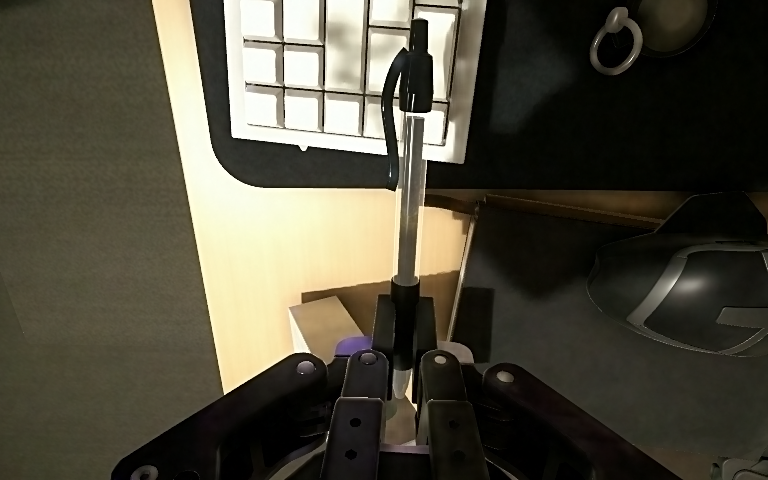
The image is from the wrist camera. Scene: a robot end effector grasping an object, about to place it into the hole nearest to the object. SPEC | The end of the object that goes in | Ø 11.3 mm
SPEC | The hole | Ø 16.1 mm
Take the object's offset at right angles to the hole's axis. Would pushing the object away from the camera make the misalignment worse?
No
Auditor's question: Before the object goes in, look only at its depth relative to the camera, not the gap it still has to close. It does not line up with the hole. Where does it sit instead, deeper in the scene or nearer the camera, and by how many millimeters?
Nearer the camera, 2.9 mm
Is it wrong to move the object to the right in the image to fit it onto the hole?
Yes
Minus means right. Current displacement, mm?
-9.2 mm
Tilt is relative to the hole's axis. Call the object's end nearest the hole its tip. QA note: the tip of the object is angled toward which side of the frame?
Left
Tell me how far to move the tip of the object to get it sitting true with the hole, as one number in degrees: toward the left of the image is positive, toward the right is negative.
-4°
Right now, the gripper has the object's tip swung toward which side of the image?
Left
